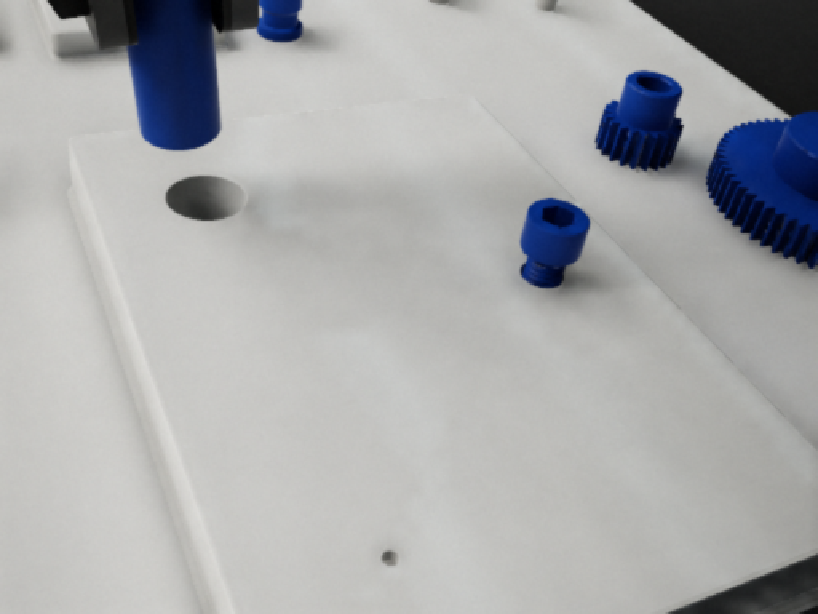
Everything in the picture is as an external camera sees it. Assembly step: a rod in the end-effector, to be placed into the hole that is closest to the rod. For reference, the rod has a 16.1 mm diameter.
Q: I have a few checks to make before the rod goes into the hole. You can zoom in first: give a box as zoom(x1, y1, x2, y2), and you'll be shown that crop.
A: zoom(0, 0, 350, 350)
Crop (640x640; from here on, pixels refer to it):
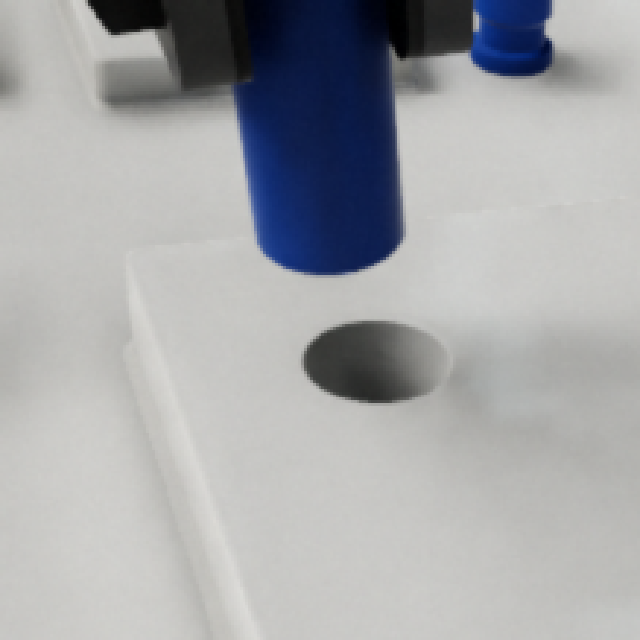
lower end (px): (331, 234)
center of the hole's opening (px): (377, 360)
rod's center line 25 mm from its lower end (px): (306, 26)
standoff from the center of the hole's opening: 16 mm
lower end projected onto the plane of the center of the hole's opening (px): (335, 358)
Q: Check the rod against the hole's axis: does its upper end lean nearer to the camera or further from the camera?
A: nearer
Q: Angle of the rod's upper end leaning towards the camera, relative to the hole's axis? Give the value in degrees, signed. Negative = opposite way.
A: 5
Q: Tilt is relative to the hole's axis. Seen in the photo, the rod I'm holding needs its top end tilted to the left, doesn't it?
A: No
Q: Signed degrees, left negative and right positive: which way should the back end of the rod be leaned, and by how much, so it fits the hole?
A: +4°
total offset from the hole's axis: 5 mm
